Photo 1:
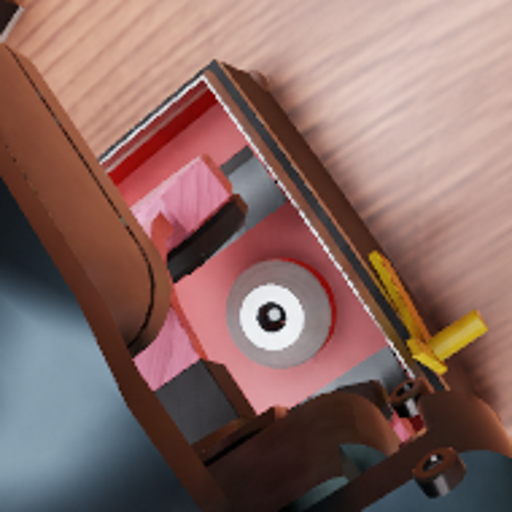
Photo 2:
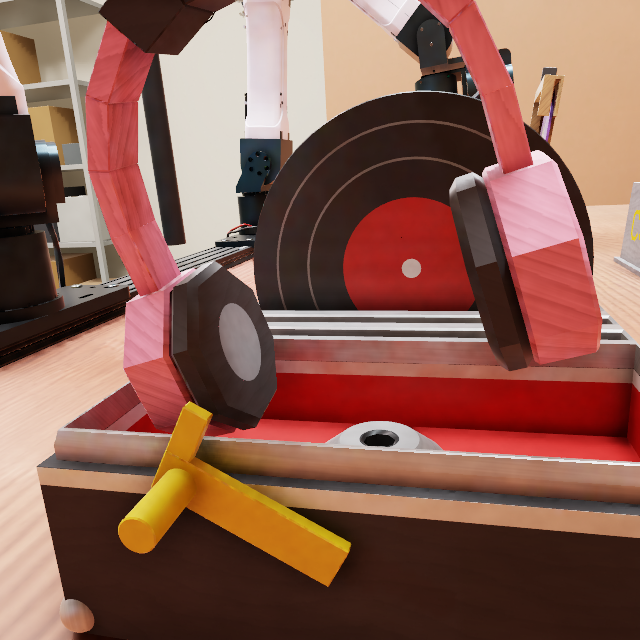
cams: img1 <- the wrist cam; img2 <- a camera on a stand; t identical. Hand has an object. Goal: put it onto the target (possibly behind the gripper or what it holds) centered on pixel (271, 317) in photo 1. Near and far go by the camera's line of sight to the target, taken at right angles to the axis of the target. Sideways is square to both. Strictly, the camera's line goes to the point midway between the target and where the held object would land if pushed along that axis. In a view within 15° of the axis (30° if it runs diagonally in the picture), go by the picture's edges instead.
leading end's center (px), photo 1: (258, 323)
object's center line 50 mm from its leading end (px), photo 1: (254, 379)
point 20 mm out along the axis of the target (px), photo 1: (254, 325)
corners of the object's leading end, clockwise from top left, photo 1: (126, 210), (179, 169), (380, 430), (328, 464)
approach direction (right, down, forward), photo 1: [0.37, -0.17, 0.91]
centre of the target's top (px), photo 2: (379, 438)
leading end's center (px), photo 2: (376, 383)
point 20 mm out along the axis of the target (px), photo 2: (377, 370)
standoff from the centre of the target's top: 16.5 mm
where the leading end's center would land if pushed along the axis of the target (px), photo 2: (378, 439)
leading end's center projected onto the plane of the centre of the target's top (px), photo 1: (272, 317)
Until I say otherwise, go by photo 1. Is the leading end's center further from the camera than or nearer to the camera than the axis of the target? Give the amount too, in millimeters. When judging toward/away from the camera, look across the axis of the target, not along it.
nearer, 0.4 mm
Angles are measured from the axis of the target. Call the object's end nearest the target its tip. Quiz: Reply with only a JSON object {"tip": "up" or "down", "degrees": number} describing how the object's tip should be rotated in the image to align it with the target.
{"tip": "down", "degrees": 15}
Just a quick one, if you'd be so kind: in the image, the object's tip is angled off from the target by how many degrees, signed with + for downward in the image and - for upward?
-15°
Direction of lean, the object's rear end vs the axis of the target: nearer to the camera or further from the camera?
nearer
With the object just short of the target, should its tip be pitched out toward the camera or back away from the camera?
Out toward the camera
